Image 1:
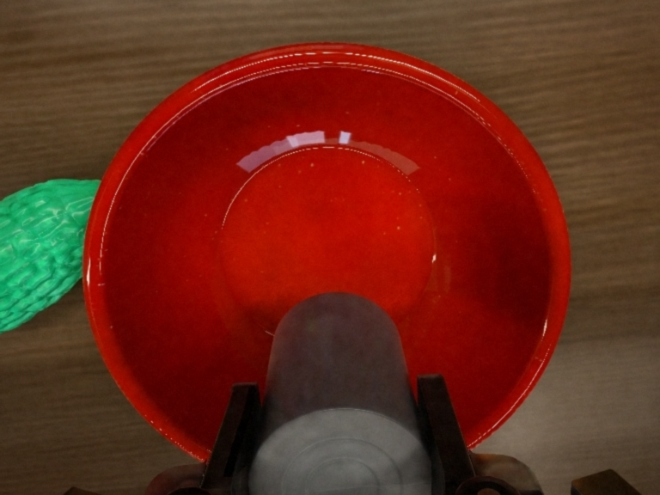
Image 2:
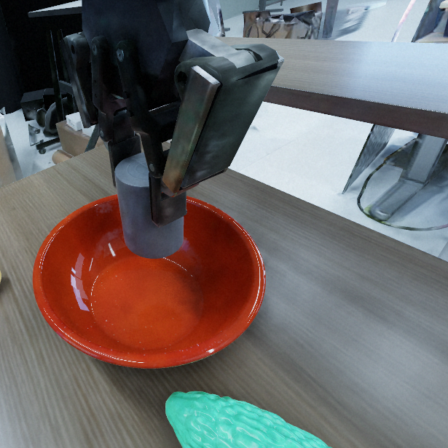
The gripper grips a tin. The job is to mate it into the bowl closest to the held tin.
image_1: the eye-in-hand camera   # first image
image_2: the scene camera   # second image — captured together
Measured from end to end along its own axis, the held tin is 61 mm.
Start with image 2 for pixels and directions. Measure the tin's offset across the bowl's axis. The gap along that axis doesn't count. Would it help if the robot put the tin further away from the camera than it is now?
No

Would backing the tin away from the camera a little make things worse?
Yes

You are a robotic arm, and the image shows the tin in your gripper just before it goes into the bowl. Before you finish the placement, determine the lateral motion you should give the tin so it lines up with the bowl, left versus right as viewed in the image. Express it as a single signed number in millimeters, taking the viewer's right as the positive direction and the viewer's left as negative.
-11.6 mm

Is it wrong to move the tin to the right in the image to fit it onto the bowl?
Yes
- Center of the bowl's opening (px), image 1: (327, 303)
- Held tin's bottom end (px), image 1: (337, 350)
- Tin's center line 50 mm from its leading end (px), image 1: (340, 457)
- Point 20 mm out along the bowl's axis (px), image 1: (327, 332)
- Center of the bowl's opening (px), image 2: (138, 252)
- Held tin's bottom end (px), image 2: (153, 237)
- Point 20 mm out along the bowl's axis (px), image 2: (136, 232)
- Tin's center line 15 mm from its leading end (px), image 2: (152, 222)
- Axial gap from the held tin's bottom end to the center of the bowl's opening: 4.9 mm
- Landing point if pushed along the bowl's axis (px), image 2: (153, 242)
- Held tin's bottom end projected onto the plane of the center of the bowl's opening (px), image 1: (337, 342)
